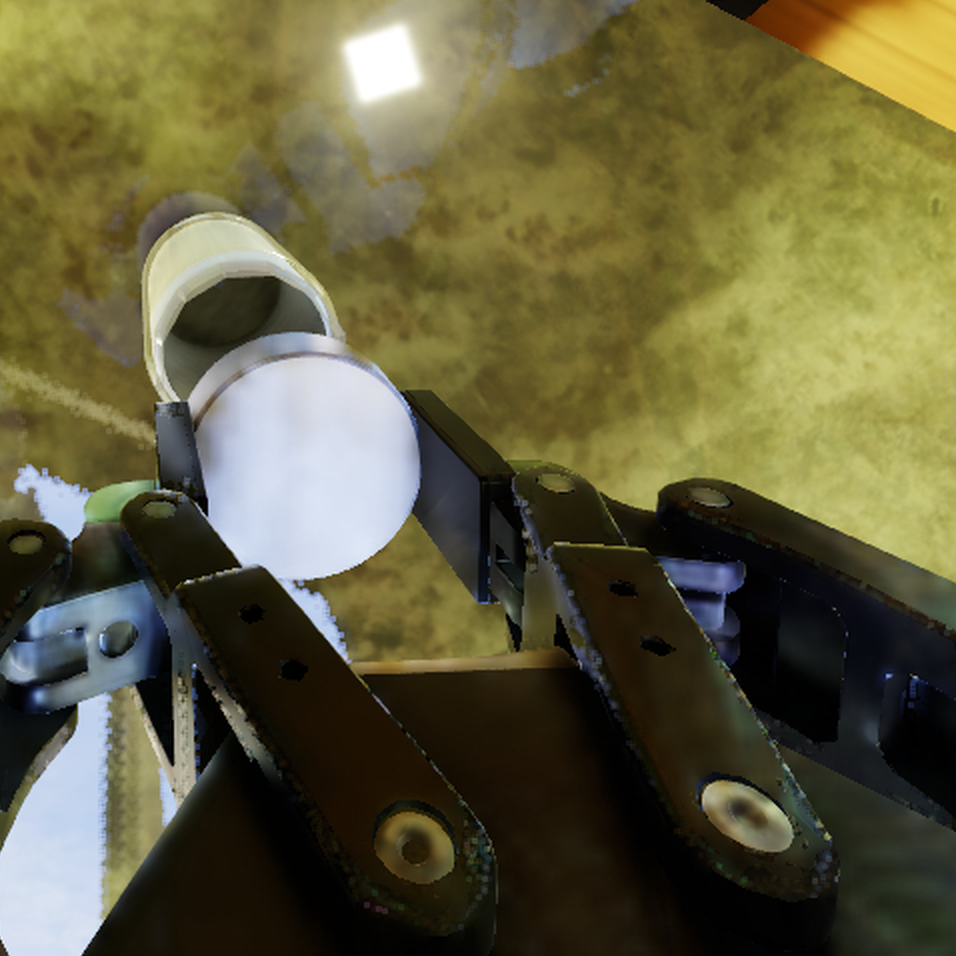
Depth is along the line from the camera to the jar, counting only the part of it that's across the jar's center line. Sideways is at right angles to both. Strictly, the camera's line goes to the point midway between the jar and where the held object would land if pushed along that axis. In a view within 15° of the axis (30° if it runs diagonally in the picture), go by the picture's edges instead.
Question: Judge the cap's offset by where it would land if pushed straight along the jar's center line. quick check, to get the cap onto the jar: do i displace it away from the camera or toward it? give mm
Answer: toward the camera, 17.0 mm
